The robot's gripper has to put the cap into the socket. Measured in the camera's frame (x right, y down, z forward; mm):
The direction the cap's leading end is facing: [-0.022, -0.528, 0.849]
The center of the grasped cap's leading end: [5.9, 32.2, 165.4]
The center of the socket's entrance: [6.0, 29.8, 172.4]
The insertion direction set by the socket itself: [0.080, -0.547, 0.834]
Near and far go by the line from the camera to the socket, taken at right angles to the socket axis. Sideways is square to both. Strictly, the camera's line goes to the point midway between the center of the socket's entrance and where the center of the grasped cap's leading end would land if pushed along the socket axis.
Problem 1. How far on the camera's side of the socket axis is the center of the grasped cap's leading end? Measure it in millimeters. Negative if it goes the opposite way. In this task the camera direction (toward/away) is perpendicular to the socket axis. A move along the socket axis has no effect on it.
1.8

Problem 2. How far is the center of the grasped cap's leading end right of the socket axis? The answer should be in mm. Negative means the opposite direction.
0.3

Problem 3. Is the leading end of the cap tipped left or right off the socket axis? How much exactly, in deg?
6° left

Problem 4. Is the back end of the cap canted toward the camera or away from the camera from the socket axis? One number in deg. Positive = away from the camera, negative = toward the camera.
-2
